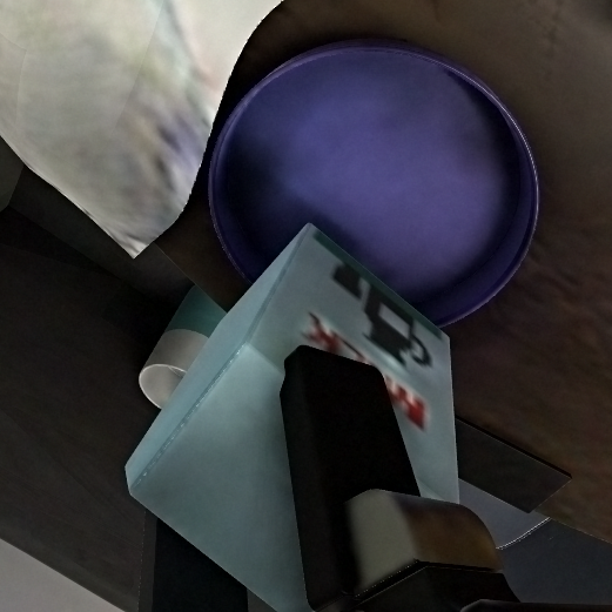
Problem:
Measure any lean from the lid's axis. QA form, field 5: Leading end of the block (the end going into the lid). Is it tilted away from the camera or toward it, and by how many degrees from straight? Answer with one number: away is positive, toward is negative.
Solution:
3.8°

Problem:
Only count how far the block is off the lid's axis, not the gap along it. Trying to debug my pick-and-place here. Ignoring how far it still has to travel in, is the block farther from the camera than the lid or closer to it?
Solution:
Farther

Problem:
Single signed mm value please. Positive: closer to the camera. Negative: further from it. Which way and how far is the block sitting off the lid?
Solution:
-34.2

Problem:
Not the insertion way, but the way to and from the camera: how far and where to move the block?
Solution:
34.2 mm closer to the camera

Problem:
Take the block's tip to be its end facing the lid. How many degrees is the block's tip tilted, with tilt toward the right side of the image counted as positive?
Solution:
5.7°

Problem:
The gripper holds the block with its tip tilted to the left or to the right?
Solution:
The tip is tilted to the right.

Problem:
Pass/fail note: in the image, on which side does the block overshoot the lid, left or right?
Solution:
Left
